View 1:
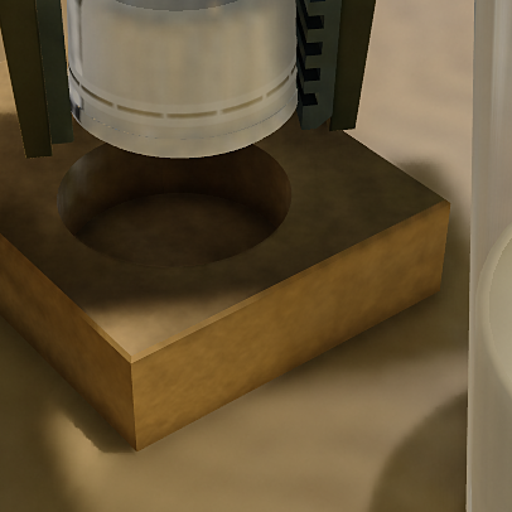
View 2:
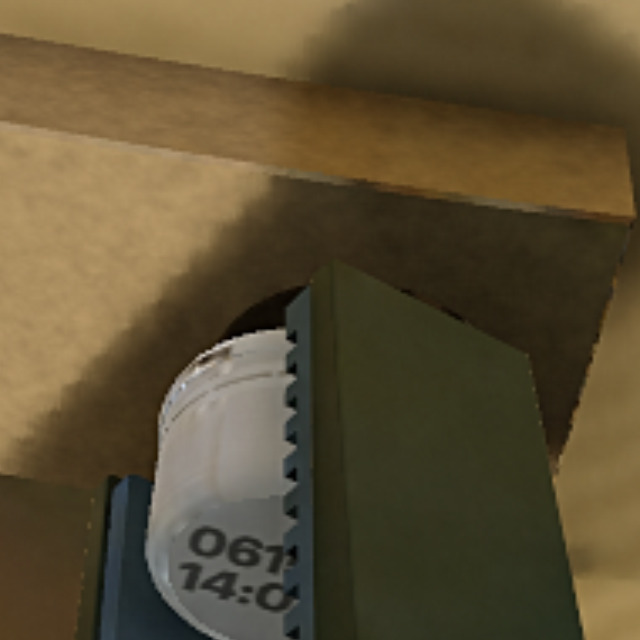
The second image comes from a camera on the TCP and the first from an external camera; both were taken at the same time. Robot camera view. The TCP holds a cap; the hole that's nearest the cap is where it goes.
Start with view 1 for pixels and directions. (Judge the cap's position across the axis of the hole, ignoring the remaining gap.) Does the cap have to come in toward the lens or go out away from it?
in

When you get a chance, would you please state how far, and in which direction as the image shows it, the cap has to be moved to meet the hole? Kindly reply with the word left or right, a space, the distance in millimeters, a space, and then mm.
left 2 mm
